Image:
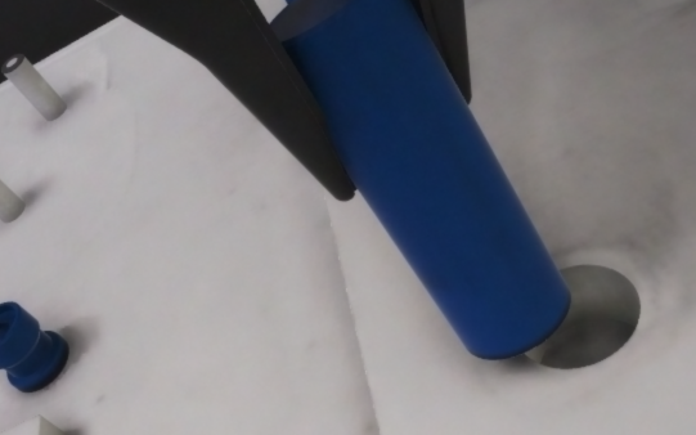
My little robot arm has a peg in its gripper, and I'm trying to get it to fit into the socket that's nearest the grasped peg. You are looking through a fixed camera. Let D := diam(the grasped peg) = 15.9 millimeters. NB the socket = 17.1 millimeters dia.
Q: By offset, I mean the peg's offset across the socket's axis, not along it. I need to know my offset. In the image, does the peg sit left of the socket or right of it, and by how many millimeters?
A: Left of it, 7.3 mm
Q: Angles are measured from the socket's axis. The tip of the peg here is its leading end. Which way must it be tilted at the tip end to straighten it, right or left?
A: left
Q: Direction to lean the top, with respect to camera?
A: Toward the camera.
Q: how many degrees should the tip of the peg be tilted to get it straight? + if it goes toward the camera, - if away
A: -13°
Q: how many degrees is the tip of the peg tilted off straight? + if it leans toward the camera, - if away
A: +13°
